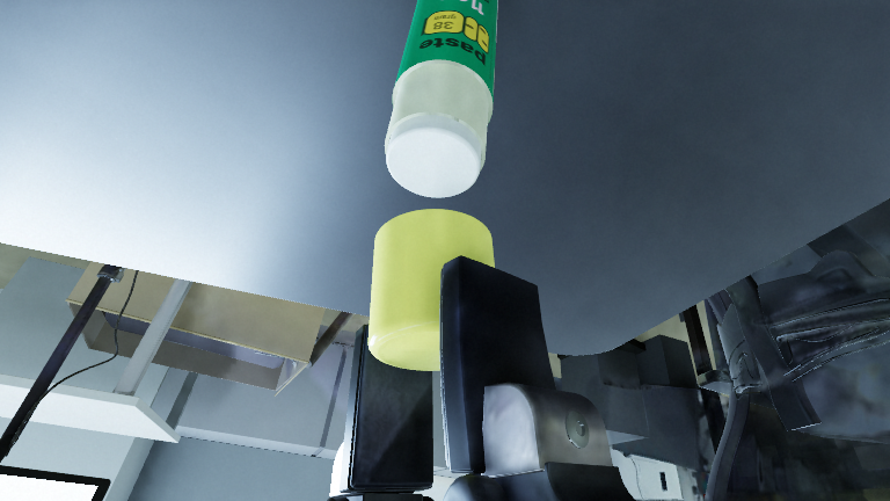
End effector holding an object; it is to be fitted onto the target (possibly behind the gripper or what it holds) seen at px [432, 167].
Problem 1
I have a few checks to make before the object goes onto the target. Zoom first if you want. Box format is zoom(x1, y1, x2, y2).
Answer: zoom(280, 20, 690, 430)
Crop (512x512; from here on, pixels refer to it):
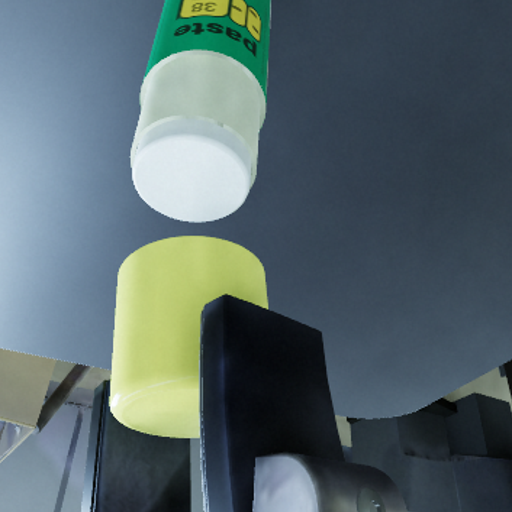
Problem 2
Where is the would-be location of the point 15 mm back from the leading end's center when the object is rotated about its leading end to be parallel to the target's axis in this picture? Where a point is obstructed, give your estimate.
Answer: (183, 343)
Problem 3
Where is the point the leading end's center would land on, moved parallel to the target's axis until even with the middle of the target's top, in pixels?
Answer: (199, 224)
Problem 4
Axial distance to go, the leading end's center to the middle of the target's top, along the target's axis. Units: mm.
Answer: 15.7 mm
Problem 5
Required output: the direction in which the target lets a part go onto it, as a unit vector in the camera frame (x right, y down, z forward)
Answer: [0.10, -0.82, 0.56]
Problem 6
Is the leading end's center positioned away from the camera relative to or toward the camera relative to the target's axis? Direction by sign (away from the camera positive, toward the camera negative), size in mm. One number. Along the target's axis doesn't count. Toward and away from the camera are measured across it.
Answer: 12.3
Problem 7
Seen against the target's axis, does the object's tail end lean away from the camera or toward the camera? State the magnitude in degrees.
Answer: 0°
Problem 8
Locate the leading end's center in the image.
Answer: (191, 280)
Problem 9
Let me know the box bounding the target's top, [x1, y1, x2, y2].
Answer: [131, 136, 250, 223]
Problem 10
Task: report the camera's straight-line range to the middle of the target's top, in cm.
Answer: 11.0 cm
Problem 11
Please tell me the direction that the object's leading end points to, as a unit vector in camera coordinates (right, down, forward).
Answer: [-0.03, -0.84, 0.54]
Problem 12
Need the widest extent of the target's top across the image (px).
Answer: 120
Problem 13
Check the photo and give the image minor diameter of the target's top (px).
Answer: 86
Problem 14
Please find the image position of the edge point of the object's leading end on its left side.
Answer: (118, 277)
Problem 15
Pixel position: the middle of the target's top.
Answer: (190, 184)
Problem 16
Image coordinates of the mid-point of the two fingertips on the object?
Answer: (193, 355)
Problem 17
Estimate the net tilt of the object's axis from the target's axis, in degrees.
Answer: 7
